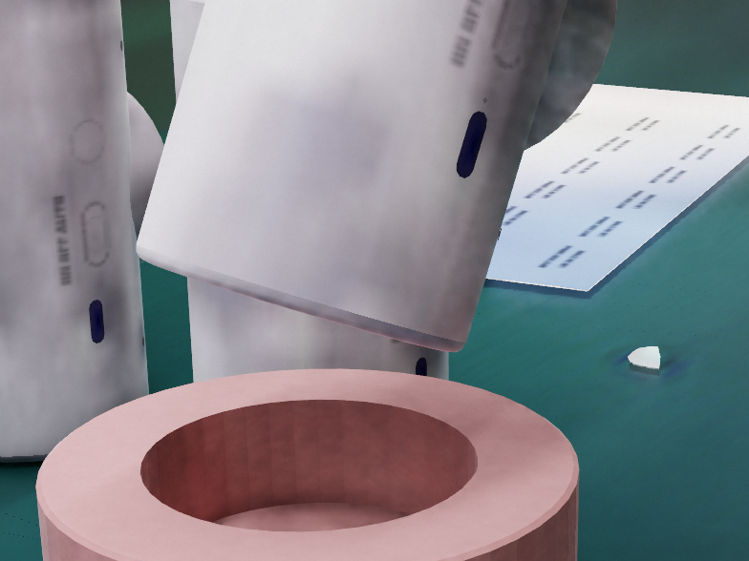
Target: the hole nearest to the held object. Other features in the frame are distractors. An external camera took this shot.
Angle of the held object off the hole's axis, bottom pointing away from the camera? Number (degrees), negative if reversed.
-17

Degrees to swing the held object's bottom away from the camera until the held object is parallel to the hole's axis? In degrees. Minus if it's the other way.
17

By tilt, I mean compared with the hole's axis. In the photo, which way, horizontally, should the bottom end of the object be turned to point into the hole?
Right

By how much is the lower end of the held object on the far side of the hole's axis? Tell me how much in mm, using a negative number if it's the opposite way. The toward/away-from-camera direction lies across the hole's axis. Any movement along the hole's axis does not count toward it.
0
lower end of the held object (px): (299, 306)
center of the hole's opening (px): (310, 460)
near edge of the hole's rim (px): (313, 531)
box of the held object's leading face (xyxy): [133, 257, 461, 355]
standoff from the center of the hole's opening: 24 mm
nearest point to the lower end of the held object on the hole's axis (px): (304, 305)
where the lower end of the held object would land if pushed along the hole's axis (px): (305, 461)
